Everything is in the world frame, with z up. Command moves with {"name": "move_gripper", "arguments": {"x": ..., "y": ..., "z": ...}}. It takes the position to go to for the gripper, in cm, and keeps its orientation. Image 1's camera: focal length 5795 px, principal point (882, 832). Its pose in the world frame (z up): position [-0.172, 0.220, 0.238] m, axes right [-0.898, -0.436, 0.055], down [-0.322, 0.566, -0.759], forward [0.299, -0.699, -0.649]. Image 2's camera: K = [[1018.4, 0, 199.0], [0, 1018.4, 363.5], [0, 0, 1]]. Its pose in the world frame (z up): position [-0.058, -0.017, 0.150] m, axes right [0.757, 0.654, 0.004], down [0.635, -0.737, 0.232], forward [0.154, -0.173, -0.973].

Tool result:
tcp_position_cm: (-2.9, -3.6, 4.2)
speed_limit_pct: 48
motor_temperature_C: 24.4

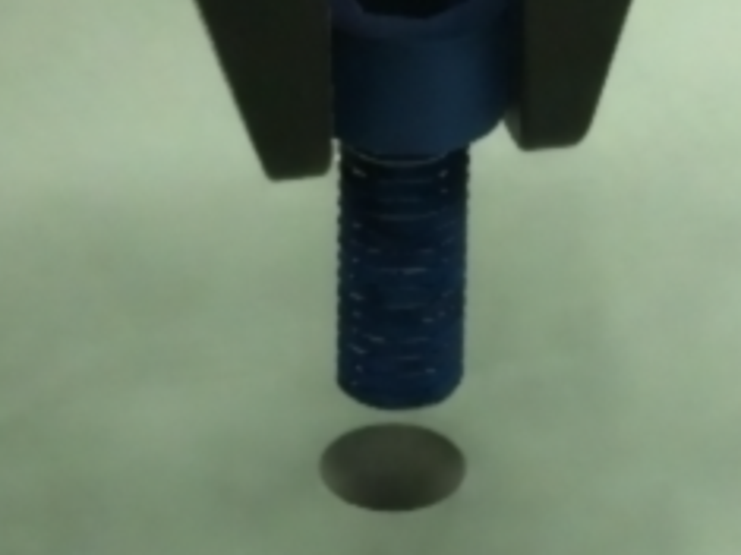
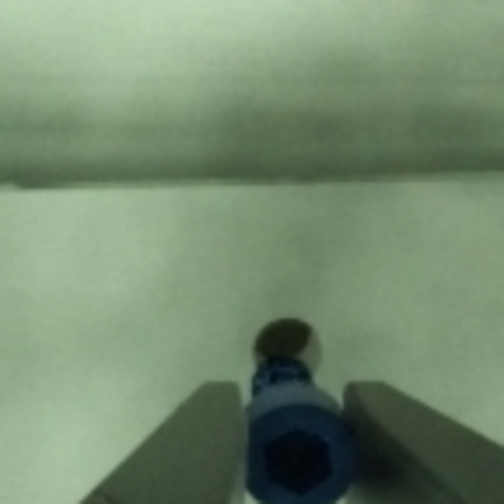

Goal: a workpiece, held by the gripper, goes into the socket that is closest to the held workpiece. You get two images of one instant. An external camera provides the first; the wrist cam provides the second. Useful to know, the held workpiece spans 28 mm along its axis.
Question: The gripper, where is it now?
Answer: (-2.9, -3.6, 4.2)

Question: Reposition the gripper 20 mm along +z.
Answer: {"name": "move_gripper", "arguments": {"x": -2.9, "y": -3.6, "z": 6.2}}
